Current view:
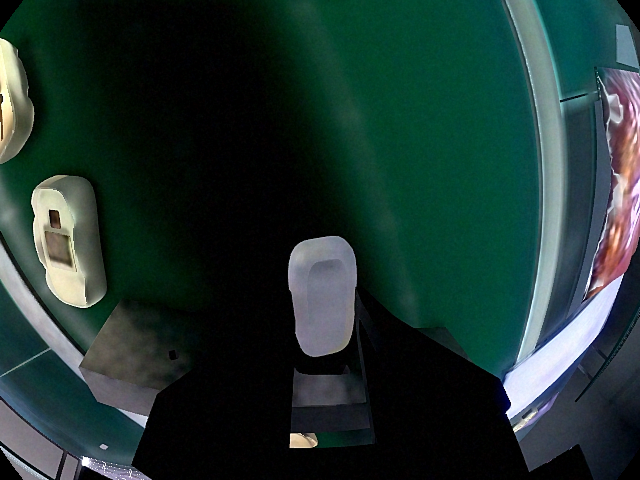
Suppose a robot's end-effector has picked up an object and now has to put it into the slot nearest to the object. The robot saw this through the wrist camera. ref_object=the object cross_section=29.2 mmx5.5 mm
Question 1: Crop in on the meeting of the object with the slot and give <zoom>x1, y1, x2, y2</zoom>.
<zoom>200, 160, 420, 380</zoom>
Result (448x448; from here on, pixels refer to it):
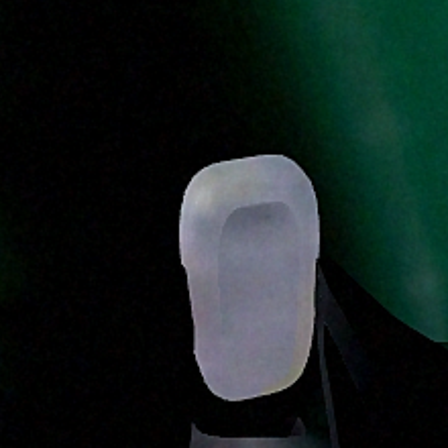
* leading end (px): (255, 392)
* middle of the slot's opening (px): (251, 426)
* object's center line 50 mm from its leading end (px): (252, 246)
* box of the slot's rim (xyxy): [192, 415, 305, 437]
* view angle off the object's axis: 36°
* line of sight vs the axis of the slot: 42°
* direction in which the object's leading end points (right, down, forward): [0.03, 0.87, 0.49]
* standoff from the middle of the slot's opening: 7.6 mm
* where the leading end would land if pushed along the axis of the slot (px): (248, 410)
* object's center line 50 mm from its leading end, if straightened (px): (310, 233)
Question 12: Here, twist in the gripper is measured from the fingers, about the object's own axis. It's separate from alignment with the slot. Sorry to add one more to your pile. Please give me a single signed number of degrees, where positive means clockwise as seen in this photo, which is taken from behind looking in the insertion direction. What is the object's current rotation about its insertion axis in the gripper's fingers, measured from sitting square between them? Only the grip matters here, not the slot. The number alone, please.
-13
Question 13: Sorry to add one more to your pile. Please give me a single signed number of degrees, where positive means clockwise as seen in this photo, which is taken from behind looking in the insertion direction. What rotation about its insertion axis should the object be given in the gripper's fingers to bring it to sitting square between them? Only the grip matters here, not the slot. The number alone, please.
13
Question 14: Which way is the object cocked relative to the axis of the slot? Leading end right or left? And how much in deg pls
right, 12°
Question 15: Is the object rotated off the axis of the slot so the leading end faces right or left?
right
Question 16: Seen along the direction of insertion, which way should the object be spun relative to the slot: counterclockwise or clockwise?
It should be spun clockwise.
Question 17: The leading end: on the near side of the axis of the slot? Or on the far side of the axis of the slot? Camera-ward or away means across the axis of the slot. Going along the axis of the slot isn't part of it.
far side
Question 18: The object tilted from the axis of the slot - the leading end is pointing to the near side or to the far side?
far side
